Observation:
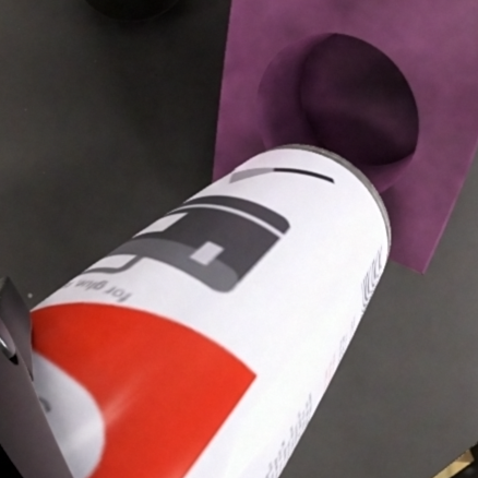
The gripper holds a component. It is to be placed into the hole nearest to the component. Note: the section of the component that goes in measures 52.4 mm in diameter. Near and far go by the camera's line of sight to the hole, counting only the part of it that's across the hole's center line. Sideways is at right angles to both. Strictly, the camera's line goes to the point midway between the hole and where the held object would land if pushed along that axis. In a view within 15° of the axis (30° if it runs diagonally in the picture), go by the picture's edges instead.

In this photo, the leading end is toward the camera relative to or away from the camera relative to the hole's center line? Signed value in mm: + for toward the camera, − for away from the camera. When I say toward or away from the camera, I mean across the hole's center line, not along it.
-21
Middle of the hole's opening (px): [331, 120]
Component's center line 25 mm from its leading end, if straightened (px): [264, 271]
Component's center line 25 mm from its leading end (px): [269, 270]
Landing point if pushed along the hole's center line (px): [329, 202]
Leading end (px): [306, 227]
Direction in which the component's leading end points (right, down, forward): [0.42, -0.43, 0.80]
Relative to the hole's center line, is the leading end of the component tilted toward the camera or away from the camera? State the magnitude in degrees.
Away, 4 degrees
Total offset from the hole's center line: 28 mm
